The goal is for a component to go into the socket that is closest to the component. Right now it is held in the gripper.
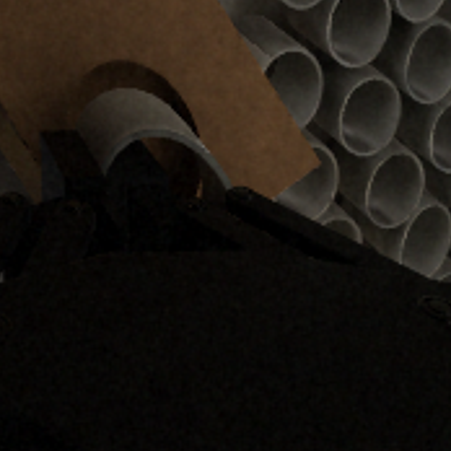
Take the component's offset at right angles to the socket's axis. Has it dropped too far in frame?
Yes
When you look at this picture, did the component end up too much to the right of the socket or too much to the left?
left
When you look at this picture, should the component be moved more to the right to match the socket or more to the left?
right
